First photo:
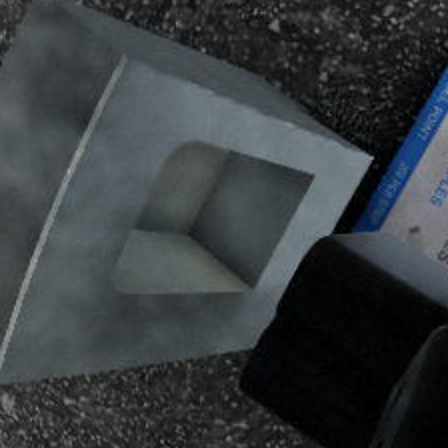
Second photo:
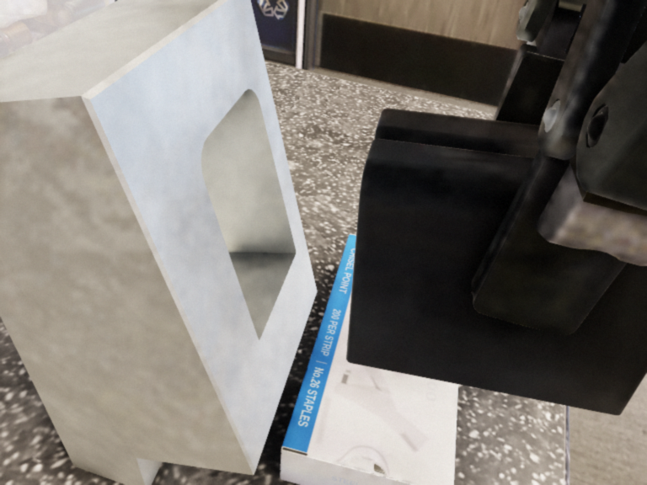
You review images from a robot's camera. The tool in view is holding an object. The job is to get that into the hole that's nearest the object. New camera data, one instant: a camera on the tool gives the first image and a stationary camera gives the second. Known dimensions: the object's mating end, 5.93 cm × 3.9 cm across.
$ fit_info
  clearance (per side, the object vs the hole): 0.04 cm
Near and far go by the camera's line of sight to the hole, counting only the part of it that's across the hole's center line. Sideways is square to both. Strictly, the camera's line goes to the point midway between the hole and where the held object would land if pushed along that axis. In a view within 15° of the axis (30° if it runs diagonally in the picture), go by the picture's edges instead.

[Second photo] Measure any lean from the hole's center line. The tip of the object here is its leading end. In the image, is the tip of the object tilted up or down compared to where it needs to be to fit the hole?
up

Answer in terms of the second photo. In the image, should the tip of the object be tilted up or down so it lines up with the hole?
down

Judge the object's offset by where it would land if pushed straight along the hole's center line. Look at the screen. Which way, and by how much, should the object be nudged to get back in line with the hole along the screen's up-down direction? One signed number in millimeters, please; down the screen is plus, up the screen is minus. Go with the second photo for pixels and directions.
-5.4 mm

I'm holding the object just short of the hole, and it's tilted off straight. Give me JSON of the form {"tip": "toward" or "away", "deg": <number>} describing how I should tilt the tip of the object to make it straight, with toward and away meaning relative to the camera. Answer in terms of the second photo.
{"tip": "away", "deg": 6.5}

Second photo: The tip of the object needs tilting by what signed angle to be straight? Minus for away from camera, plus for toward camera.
-6.5°

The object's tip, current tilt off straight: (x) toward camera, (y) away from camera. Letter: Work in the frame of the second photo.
x

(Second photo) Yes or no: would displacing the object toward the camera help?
Yes

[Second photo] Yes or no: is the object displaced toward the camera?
No
